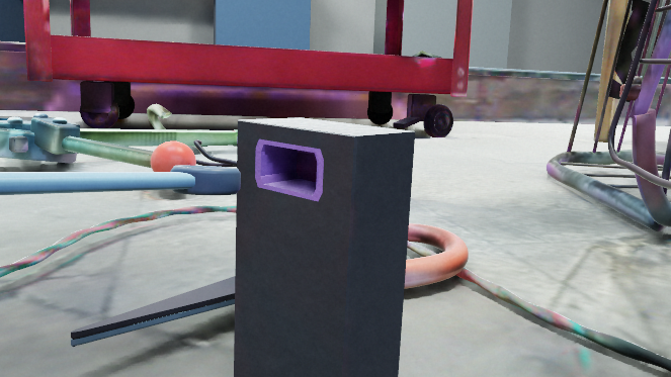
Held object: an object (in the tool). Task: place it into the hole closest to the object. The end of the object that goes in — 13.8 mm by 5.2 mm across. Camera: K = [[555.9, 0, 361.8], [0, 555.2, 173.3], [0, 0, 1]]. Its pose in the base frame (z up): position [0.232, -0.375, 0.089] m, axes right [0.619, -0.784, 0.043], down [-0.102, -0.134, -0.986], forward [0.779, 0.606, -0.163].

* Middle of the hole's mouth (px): [287, 169]
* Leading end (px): [231, 179]
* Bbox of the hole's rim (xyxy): [260, 143, 317, 196]
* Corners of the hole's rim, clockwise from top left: [261, 143], [317, 153], [315, 196], [260, 183]
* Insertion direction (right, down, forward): [0.62, -0.10, 0.78]
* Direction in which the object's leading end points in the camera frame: [0.57, -0.01, 0.82]
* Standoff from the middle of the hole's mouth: 15 mm
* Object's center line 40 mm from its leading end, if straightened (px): [28, 207]
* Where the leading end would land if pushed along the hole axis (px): [282, 172]
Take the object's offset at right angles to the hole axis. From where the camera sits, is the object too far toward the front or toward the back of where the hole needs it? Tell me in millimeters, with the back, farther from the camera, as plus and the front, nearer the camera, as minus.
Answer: +2 mm
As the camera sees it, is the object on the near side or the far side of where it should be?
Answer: the far side
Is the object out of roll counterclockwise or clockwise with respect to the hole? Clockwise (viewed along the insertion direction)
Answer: Counterclockwise
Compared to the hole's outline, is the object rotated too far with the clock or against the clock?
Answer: against
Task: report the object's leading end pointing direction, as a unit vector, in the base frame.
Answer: [0.99, 0.05, -0.10]
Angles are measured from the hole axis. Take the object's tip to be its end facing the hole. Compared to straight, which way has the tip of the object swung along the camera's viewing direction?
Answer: Away from the camera
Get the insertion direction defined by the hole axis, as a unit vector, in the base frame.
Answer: [1.00, 0.00, 0.00]
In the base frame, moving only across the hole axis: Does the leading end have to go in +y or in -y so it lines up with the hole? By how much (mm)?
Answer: -y, 2 mm
